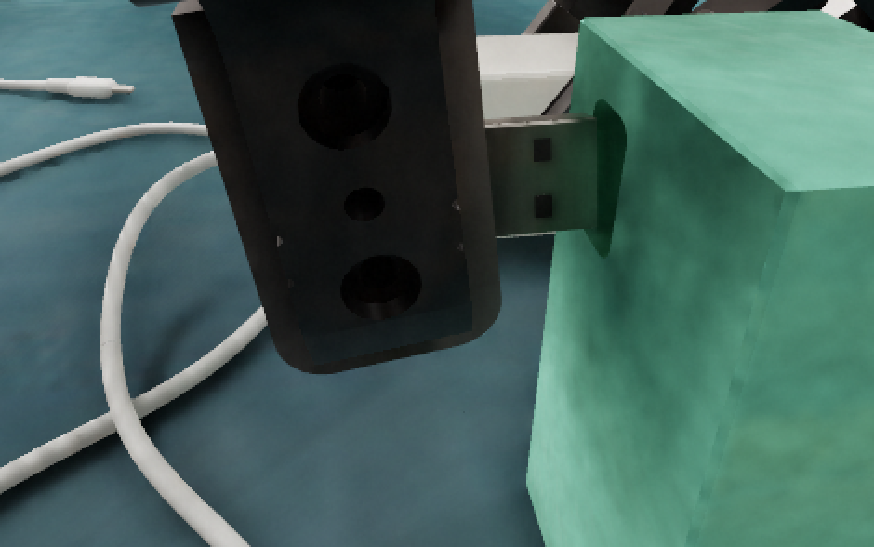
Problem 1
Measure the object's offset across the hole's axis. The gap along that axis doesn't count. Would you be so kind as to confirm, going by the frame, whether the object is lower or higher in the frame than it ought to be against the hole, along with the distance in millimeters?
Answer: Higher, 1.1 mm
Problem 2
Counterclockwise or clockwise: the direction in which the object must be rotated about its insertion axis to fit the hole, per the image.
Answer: clockwise
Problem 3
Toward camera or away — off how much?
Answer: 2.6 mm away from the camera.
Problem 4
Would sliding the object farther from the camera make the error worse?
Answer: Yes
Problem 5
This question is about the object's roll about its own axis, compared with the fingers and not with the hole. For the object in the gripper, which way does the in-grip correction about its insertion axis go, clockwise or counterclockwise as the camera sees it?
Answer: clockwise
